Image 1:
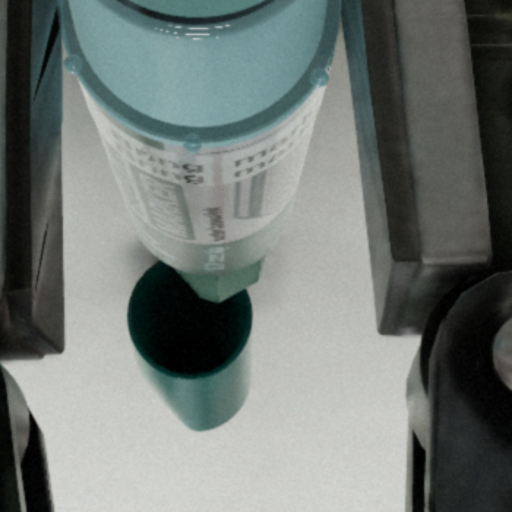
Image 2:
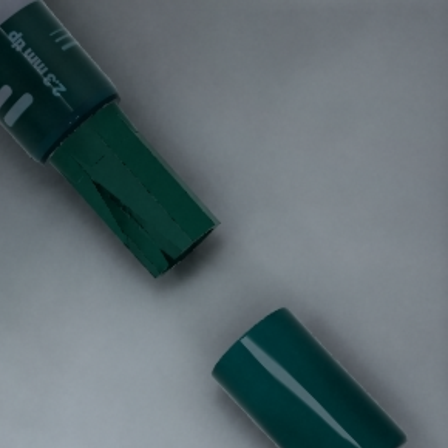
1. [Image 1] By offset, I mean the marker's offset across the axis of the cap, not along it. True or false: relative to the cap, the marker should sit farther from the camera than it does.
False
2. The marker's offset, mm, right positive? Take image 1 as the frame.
4 mm
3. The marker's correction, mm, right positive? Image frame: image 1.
-4 mm
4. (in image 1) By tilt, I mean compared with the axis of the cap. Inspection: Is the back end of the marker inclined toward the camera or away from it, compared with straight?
The back end is inclined 9° toward the camera.
